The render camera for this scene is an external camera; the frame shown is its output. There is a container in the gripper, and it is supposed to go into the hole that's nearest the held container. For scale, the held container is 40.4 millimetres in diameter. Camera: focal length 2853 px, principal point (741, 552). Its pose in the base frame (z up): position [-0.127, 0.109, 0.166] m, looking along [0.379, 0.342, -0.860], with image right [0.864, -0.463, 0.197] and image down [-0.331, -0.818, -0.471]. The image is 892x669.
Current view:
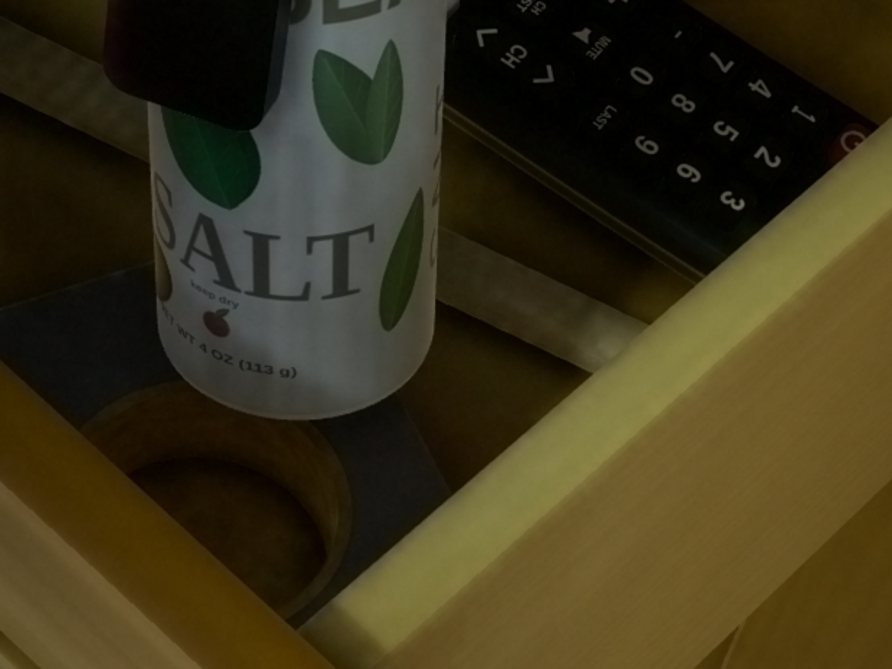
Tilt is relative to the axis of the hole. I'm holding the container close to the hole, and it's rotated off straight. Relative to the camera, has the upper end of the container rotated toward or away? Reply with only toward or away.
away

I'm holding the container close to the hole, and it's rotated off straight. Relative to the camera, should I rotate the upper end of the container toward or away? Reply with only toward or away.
toward

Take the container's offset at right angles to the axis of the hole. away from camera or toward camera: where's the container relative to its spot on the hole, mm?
away from camera, 18 mm

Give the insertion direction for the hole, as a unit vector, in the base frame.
[0.00, 0.00, -1.00]

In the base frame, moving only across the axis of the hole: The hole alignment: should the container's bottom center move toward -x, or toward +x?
-x

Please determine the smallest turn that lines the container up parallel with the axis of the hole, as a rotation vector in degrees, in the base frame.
[15, -2, 0]

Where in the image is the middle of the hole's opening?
(202, 506)

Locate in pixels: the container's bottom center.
(297, 330)

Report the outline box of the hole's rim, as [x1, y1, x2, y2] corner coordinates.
[64, 391, 337, 626]

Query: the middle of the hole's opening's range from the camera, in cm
44.2 cm

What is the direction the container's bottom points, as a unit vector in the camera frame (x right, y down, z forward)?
[-0.11, 0.68, 0.73]

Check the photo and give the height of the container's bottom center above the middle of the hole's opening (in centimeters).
2.4 cm

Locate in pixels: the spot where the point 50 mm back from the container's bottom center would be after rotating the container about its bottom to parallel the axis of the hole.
(320, 129)

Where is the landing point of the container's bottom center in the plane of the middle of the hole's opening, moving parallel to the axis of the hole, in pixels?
(287, 412)

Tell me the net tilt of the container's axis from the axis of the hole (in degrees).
15°
